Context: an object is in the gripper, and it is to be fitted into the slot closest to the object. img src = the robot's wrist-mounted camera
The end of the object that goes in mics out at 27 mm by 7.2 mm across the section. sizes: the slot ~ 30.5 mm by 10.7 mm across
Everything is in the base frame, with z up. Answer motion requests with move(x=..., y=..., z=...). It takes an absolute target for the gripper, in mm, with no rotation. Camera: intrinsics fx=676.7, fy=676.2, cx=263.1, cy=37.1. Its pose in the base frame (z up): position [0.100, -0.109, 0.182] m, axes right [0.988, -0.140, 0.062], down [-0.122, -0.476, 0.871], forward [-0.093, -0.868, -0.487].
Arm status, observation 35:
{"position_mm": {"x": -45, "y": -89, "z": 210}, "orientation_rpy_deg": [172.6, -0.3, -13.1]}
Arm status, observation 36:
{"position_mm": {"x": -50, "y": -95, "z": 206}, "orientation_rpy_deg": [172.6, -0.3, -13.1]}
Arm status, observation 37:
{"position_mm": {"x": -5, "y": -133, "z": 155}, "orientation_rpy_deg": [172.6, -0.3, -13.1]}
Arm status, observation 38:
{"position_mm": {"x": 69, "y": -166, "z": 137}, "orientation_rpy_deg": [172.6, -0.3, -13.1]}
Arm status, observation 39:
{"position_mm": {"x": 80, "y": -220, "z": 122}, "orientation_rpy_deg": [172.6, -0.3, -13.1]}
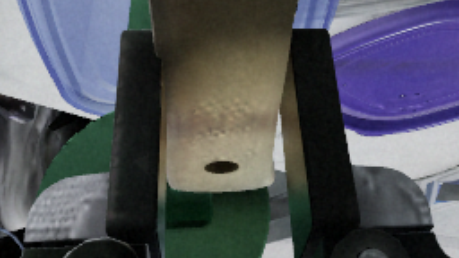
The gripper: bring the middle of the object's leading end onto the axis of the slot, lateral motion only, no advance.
move(x=63, y=-216, z=128)

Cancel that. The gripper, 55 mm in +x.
move(x=135, y=-220, z=122)

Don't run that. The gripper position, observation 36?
{"x": -50, "y": -95, "z": 206}
